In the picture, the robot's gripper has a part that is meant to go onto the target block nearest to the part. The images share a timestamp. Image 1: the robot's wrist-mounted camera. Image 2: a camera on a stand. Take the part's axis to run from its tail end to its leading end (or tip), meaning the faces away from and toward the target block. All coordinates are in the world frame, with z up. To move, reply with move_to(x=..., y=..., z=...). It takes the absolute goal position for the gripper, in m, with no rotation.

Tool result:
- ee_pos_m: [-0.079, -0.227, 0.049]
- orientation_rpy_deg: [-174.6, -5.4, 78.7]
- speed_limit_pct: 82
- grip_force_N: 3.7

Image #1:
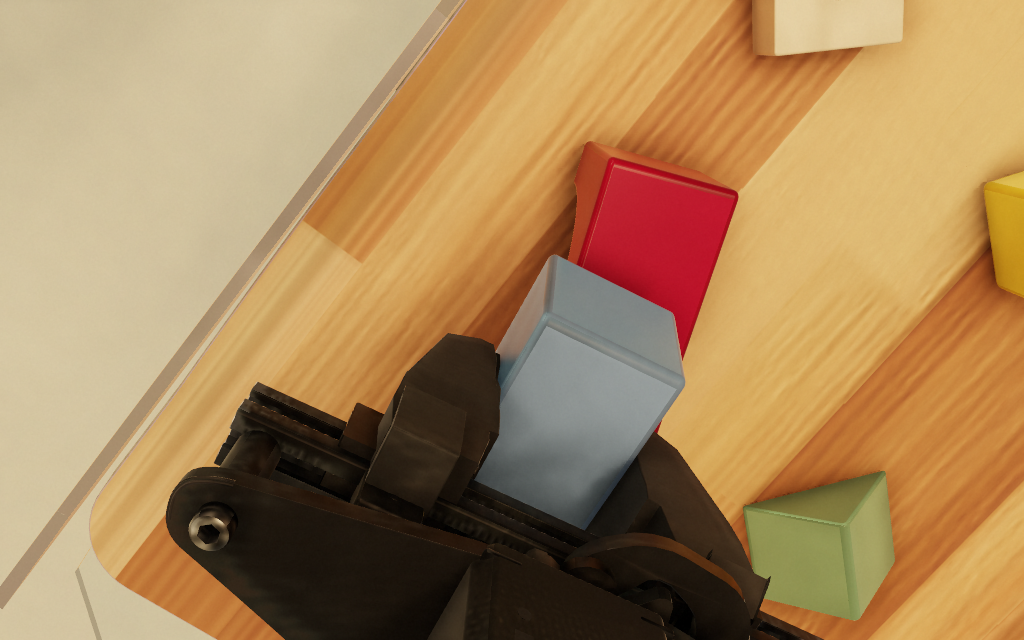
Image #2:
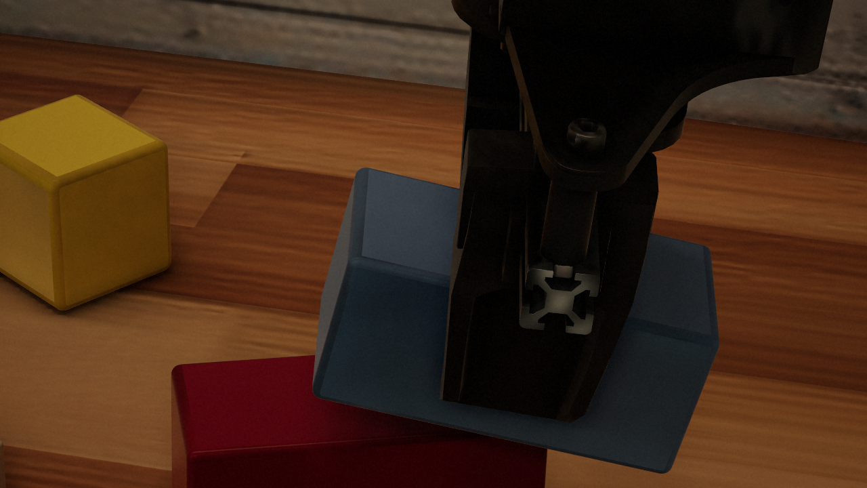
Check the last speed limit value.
82%
